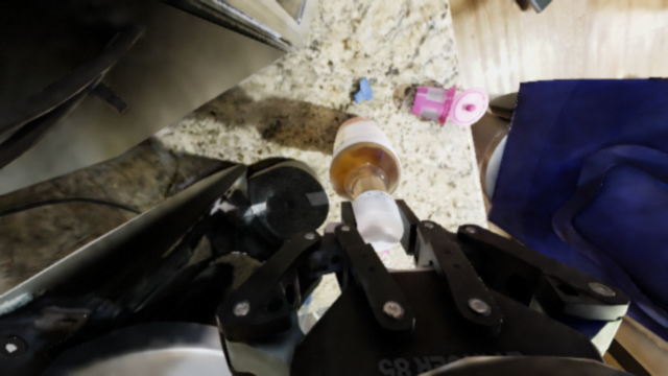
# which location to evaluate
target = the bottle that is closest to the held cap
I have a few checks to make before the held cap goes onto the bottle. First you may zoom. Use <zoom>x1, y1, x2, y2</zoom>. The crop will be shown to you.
<zoom>330, 140, 440, 250</zoom>
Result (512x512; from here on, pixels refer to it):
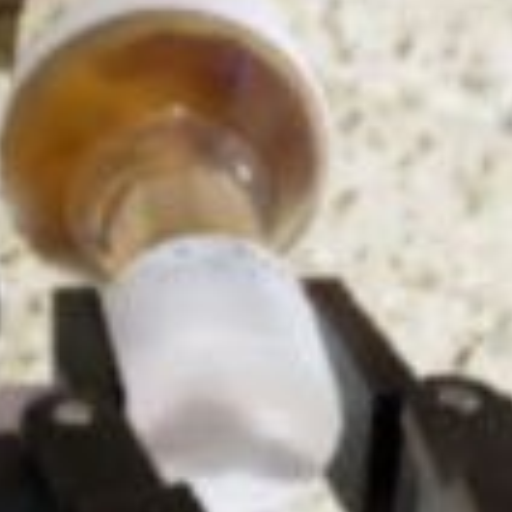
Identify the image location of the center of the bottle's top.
[196, 299]
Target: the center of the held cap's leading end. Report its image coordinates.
[202, 325]
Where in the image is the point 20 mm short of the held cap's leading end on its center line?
[219, 413]
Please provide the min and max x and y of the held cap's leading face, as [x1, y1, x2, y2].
[99, 233, 307, 408]
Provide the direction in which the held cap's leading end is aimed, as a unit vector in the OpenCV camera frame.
[0.03, -0.49, 0.87]
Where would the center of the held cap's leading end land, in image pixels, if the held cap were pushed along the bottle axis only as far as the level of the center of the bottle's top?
[198, 300]
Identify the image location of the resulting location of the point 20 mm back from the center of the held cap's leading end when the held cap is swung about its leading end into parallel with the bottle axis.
[217, 402]
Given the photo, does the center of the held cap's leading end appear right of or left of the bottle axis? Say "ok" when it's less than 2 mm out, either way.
ok
